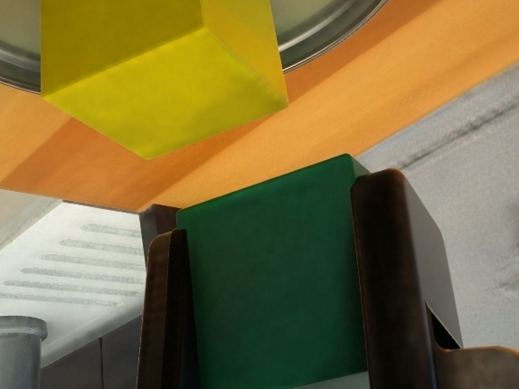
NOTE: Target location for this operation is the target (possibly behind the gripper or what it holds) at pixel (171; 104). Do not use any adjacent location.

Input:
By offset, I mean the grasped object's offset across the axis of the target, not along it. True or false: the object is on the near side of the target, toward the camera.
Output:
False
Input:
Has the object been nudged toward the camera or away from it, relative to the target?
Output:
Away from it
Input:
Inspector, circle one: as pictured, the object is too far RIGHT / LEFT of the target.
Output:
Right
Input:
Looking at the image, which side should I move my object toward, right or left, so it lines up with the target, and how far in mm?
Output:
Left, 17.7 mm
